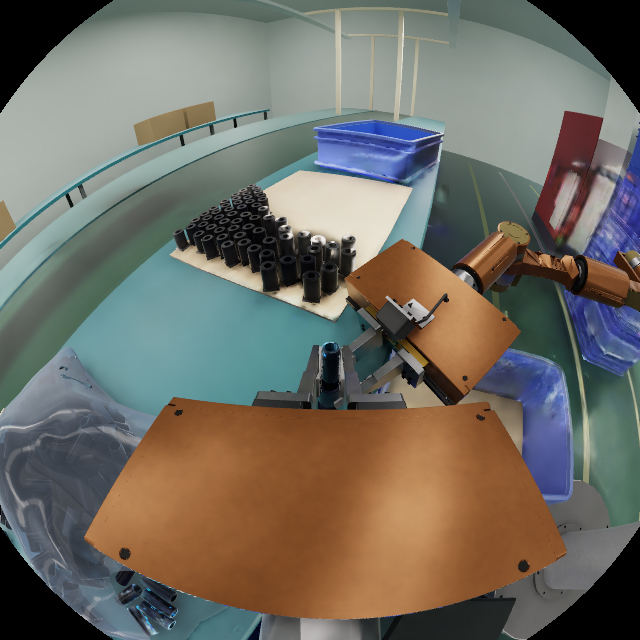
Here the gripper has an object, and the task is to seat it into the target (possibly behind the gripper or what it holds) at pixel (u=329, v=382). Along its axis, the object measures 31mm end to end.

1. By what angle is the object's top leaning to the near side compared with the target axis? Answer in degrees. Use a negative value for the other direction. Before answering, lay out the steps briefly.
If it were straight, the object would be seen about 28° from end-on
It's seen about 42° from end-on
Its top leans 42 - 28 = 14° to the far side, so its bottom points to the near side
=> -14
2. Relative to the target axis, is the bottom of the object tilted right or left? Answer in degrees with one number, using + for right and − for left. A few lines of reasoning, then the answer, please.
Bottom at x=330, y=377
30 mm back along its center line: x=330, y=348
If it were straight, that would be at x=331, y=356
The difference has a component of 0.8 px left
At about 1.47 px/mm, that's 0.8 / 1.47 = 0.5 mm
Its top leans asin(0.5 / 30) = 1° that way, so its bottom points right
=> 1
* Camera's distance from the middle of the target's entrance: 21.0 cm
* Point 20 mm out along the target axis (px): x=330, y=370
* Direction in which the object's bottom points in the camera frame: [0.02, 0.82, 0.57]
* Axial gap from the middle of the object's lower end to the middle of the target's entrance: 8.8 mm
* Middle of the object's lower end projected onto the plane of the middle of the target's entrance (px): x=330, y=382
